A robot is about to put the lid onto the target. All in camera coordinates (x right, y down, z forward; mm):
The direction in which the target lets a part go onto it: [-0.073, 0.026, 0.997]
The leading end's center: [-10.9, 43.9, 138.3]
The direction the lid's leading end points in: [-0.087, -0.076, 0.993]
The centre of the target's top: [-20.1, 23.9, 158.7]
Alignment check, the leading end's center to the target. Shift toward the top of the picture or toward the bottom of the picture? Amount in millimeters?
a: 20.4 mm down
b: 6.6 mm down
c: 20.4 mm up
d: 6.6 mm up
c

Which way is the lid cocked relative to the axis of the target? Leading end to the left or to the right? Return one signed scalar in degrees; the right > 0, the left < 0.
-1

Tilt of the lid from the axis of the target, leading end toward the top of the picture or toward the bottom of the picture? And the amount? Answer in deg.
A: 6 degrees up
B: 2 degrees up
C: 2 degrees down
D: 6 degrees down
A

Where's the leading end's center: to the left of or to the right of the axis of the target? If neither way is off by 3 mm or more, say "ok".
Right
